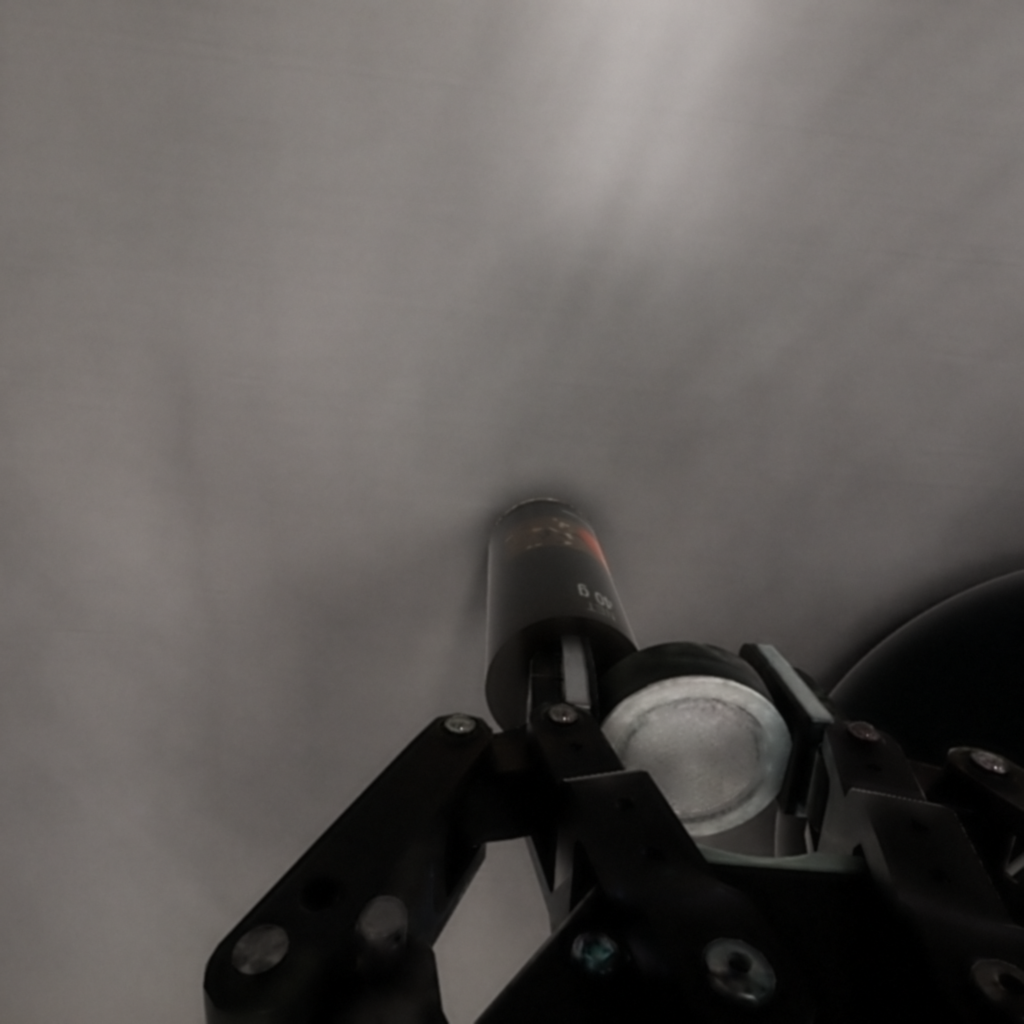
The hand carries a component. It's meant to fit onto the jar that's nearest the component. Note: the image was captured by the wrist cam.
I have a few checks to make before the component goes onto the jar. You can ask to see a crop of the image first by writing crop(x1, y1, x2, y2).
crop(410, 340, 1010, 940)
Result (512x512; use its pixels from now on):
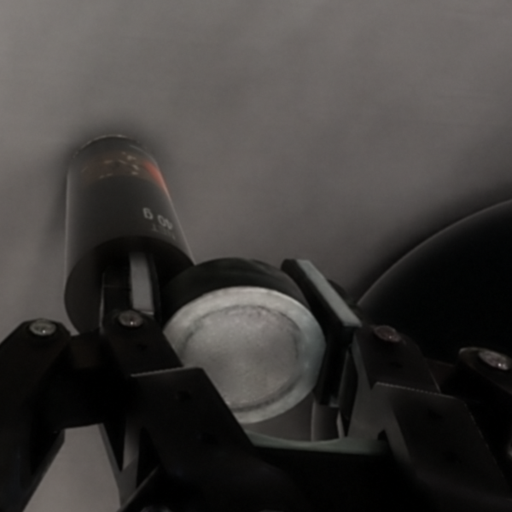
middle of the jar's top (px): [133, 297]
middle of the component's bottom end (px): [227, 324]
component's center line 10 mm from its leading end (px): [236, 352]
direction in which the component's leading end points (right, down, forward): [0.02, -0.37, 0.93]
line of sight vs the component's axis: 41°
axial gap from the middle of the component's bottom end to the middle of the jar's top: 18.5 mm
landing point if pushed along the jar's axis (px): [210, 283]
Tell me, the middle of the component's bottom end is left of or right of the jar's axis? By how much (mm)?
right, 22.4 mm
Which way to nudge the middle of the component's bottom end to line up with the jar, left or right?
left
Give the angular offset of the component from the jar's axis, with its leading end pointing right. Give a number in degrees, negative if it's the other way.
3
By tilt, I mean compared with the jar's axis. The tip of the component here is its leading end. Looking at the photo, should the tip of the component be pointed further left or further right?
It should be pointed further left.
